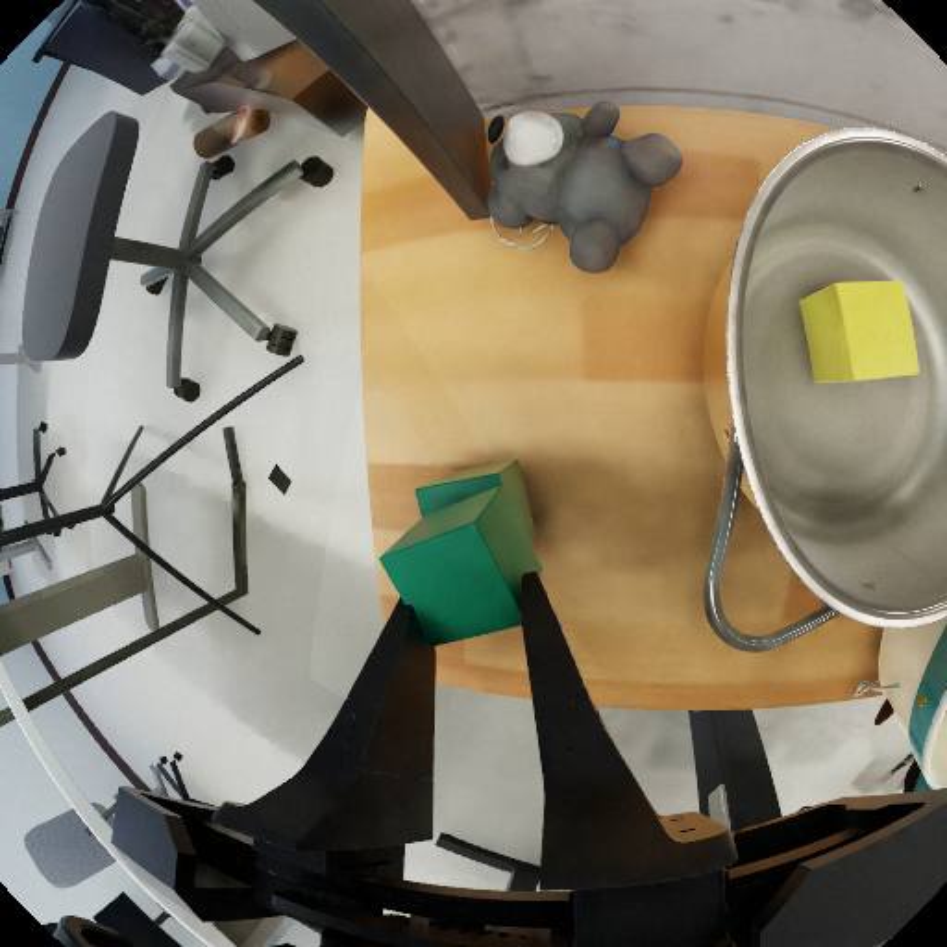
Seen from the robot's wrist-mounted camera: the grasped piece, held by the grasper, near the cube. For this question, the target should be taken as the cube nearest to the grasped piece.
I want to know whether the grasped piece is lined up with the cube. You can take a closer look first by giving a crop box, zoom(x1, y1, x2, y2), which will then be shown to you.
zoom(320, 390, 590, 660)
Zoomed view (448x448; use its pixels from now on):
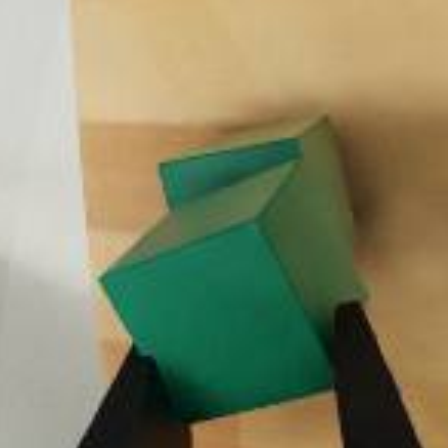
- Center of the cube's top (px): (240, 225)
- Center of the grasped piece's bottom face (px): (267, 254)
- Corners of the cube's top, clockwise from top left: (154, 163), (296, 136), (330, 288), (191, 303)
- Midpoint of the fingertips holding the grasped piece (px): (245, 331)
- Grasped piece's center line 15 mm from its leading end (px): (243, 291)
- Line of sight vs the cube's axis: 26°
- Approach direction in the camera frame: [0.31, -0.18, 0.93]
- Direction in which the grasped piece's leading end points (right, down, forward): [0.28, -0.27, 0.92]
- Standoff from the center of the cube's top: 4 mm
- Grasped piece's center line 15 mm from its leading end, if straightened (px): (240, 283)
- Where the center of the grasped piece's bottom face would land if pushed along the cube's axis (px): (274, 246)
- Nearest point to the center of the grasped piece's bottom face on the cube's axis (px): (233, 231)
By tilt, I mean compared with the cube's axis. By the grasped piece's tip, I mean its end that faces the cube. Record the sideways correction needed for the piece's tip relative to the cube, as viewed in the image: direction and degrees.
Right, 2°
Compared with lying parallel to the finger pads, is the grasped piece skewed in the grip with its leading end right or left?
Right
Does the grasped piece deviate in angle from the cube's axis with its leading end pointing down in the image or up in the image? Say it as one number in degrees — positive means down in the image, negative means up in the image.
-5
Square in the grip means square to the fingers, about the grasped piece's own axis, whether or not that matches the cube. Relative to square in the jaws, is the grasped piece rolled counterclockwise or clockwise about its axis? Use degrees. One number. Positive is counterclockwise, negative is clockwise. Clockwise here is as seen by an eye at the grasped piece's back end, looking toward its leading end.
11
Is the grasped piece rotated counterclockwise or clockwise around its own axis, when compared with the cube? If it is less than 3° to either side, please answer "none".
Counterclockwise
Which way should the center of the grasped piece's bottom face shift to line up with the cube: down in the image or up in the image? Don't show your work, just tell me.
Up
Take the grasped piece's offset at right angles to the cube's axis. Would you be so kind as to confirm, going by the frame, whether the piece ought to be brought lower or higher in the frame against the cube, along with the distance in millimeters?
Higher, 4 mm
